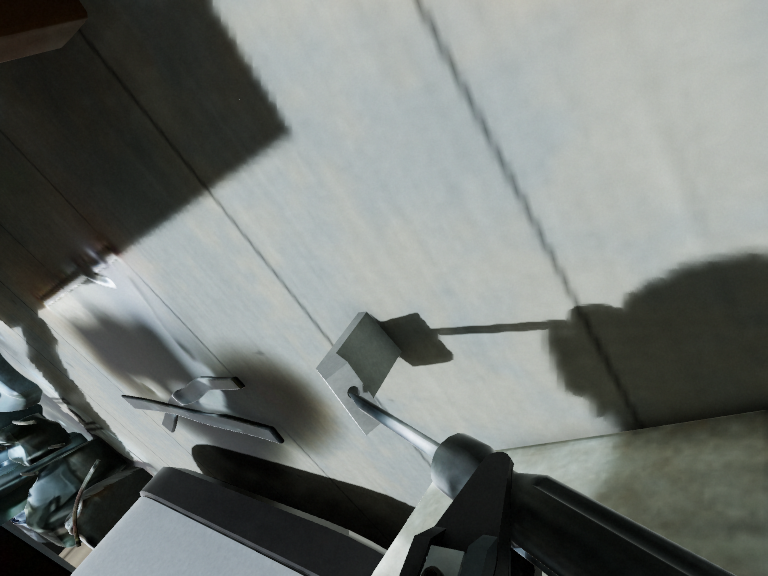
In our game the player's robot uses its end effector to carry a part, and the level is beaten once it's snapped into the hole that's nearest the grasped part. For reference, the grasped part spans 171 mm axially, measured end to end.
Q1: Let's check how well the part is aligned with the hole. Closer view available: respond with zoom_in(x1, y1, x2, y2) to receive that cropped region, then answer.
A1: zoom_in(310, 350, 410, 450)
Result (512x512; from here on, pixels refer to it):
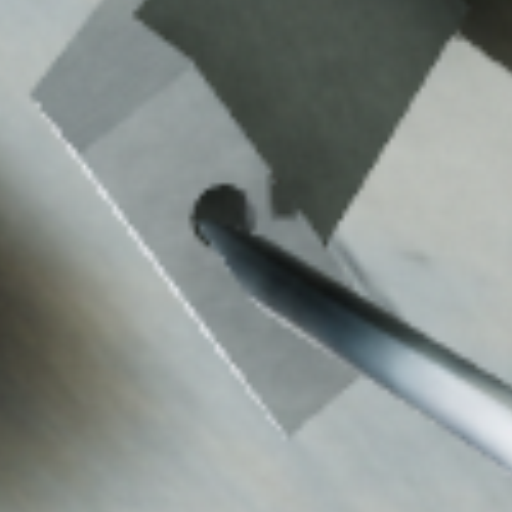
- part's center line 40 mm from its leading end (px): (423, 375)
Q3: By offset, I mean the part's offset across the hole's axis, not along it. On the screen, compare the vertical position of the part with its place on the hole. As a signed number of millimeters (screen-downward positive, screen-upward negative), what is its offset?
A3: +1.3 mm
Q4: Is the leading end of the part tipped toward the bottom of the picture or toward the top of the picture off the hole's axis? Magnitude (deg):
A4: up, 4°
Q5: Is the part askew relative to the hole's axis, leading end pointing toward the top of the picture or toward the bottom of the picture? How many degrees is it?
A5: up, 4°
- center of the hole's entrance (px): (224, 218)
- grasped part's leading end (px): (214, 240)
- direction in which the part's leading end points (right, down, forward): [-0.51, -0.07, 0.86]
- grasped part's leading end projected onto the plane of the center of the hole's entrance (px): (207, 231)
